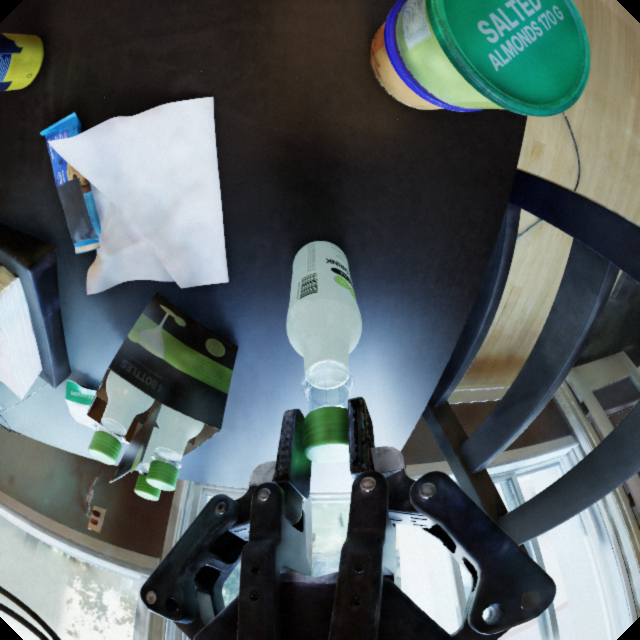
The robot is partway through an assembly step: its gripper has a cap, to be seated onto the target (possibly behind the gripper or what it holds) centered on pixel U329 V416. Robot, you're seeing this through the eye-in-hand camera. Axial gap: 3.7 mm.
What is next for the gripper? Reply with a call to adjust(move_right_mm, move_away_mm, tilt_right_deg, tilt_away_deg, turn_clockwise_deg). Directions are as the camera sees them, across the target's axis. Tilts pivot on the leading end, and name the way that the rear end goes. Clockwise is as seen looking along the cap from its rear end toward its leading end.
adjust(-0.4, 2.4, 1, -4, 0)
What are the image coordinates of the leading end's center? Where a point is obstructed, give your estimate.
(330, 420)
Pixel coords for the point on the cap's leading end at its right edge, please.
(358, 418)
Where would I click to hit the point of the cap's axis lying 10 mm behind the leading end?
(331, 439)
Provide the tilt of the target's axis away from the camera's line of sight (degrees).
56
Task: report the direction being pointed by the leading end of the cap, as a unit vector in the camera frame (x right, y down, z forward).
[-0.01, -0.65, 0.76]
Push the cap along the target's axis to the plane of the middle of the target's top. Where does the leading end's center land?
(330, 413)
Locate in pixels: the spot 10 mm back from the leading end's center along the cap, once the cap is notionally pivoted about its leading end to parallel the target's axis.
(332, 438)
